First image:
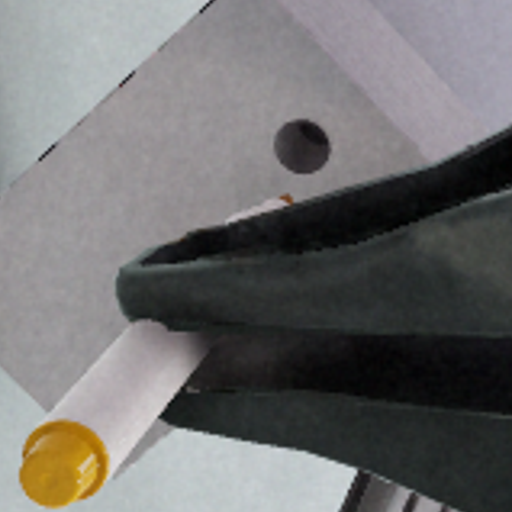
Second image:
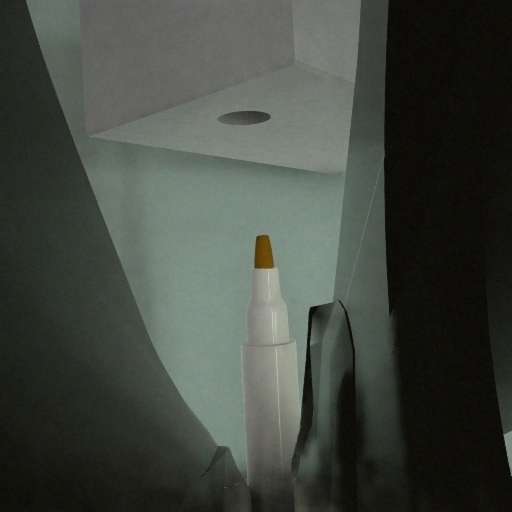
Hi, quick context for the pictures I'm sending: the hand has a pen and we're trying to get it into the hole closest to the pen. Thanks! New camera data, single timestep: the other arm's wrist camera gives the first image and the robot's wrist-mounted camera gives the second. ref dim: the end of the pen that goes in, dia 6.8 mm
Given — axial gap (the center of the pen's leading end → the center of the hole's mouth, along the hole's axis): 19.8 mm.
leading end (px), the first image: (287, 200)
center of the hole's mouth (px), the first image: (302, 147)
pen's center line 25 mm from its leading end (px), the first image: (235, 260)
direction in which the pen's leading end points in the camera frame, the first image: [0.08, -0.28, 0.96]
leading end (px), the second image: (262, 235)
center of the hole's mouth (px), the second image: (244, 118)
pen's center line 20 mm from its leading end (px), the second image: (268, 358)
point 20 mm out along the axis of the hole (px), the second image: (250, 237)
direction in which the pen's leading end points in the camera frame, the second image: [-0.05, -1.00, -0.01]
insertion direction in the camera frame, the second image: [-0.05, -1.00, 0.01]
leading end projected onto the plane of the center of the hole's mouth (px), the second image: (255, 113)
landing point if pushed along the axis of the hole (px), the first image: (319, 159)
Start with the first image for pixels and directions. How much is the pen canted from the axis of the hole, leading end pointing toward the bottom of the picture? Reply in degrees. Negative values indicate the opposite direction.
0
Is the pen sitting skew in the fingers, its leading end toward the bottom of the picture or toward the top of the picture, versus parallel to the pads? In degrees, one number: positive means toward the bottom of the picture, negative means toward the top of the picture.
0
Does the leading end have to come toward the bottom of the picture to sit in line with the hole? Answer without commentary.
no
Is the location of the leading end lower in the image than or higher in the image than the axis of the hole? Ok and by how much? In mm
1.9 mm lower
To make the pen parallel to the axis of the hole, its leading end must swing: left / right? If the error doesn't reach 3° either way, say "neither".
neither
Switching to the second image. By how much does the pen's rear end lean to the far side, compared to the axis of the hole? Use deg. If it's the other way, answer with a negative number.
1
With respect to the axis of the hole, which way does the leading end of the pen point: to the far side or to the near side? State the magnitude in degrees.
1° to the near side
